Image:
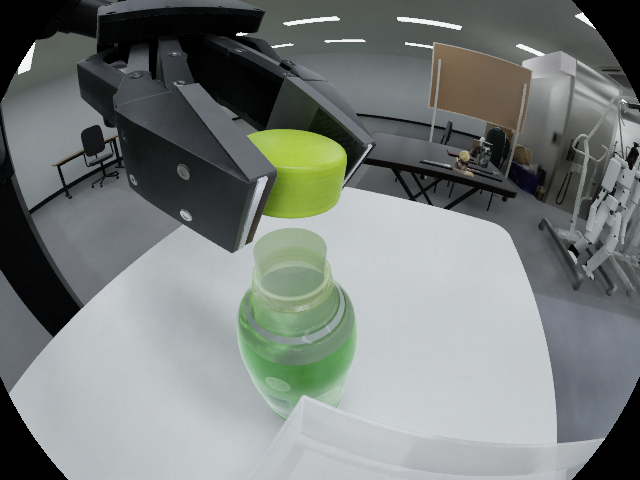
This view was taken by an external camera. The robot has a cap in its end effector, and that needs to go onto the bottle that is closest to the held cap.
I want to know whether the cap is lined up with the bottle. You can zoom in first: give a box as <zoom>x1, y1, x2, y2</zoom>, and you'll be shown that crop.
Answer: <zoom>160, 120, 380, 340</zoom>
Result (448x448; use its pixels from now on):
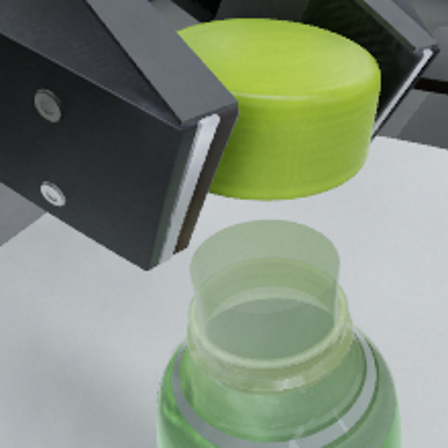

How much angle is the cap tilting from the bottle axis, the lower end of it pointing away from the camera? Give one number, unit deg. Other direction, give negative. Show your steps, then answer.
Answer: Lower end at [259, 133]
10 mm back along its center line: [264, 65]
If it were straight, that would be at [256, 62]
The difference has a component of 2.5 px toward the camera
At about 1.96 px/mm, that's 2.5 / 1.96 = 1.3 mm
Its top leans asin(1.3 / 10) = 7° that way, so its lower end points away from the camera
So: 7

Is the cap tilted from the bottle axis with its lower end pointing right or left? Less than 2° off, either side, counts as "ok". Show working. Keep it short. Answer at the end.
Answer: Lower end at [259, 133]
10 mm back along its center line: [264, 65]
If it were straight, that would be at [256, 62]
The difference has a component of 7.7 px right
At about 7.9 px/mm, that's 7.7 / 7.9 = 1.0 mm
Its top leans asin(1.0 / 10) = 6° that way, so its lower end points left
So: Left

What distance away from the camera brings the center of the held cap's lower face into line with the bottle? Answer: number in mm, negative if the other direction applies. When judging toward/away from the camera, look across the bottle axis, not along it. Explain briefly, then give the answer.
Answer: Lower end at [259, 133], bottle at [264, 260]
Gap along the axis ≈ 24.7 mm
Pushed straight on, it lands at [267, 275]
Its miss has a component of 14.6 px toward the camera
Scale that way ≈ 3.74 px/mm
Offset = 14.6 / 3.74 = 3.9 mm
So: 3.9

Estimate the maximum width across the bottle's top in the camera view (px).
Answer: 151

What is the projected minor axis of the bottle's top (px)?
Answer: 93

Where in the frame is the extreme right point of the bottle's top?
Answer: [339, 255]

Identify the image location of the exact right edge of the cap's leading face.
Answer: [366, 138]

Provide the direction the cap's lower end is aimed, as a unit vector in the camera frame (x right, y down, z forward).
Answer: [-0.13, 0.73, 0.67]

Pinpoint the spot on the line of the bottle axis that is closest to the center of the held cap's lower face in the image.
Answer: [256, 123]
